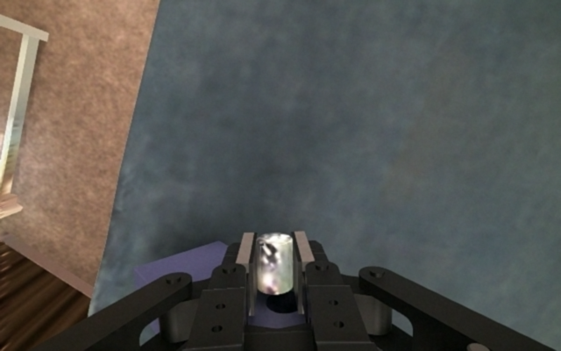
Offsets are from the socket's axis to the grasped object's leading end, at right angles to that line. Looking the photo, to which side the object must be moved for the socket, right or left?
Right
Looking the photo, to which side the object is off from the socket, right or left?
Left
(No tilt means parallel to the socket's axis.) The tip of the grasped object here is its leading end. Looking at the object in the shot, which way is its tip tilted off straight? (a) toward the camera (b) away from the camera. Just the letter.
a
